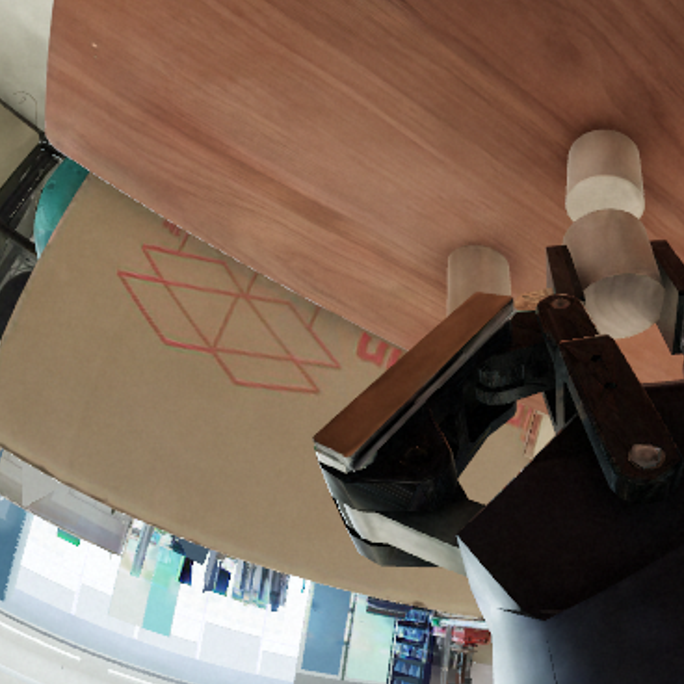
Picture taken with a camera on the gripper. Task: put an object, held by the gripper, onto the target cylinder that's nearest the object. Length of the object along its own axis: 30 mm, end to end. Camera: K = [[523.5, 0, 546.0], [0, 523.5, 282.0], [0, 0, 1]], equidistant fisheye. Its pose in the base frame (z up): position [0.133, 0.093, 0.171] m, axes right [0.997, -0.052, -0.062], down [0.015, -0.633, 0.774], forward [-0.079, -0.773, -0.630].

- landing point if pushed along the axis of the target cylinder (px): (603, 202)

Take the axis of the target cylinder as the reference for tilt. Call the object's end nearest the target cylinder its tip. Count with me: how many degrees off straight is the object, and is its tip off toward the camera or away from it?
6 degrees, away from the camera.

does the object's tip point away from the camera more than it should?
yes

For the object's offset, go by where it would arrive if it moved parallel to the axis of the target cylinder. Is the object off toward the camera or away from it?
toward

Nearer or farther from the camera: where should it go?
farther
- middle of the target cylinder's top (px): (605, 206)

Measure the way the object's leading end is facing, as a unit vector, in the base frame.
[-0.15, -0.11, -0.98]

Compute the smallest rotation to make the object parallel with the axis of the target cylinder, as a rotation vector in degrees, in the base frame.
[6, -9, 0]
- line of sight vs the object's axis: 41°

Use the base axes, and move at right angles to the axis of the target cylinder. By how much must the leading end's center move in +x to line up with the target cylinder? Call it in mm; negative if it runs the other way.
0.6

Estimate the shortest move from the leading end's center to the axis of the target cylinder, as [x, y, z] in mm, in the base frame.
[0.6, -1.9, 0.0]
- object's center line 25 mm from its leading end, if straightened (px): (605, 302)
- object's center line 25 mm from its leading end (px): (618, 296)
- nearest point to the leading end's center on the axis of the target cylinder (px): (606, 246)
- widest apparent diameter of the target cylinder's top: 79 px
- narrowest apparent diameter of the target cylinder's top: 58 px
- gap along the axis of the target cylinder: 19.9 mm

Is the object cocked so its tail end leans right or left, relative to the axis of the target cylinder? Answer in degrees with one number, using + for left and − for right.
-9
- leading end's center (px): (604, 242)
